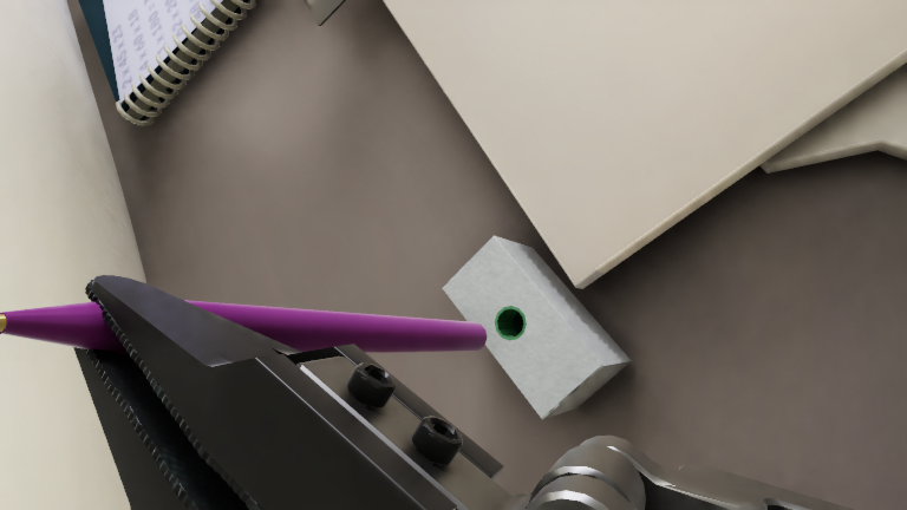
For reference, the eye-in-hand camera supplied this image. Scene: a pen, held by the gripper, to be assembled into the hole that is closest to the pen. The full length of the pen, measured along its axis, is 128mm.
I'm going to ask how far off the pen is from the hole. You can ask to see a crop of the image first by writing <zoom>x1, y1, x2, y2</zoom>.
<zoom>400, 220, 550, 370</zoom>
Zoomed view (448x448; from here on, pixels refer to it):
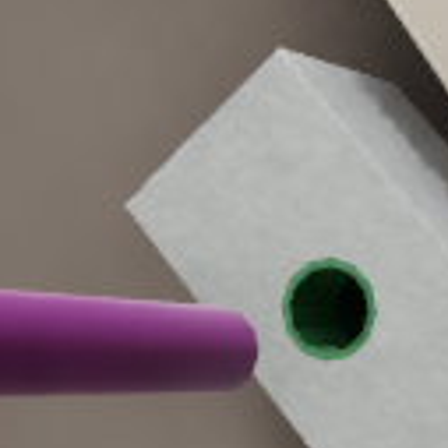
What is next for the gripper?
Move the pen 4.3 mm toward the top of the picture and 1.8 mm further from the camera. Then push it straight in.
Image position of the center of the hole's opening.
(328, 309)
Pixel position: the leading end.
(219, 350)
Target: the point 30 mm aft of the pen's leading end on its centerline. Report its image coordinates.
(60, 345)
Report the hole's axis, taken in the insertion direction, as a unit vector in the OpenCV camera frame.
[0.49, 0.11, 0.87]
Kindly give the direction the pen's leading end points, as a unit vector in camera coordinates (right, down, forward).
[0.48, 0.13, 0.87]
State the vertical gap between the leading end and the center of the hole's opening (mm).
30.4 mm
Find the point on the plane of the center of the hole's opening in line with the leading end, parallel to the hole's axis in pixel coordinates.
(343, 347)
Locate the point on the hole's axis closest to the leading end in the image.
(204, 306)
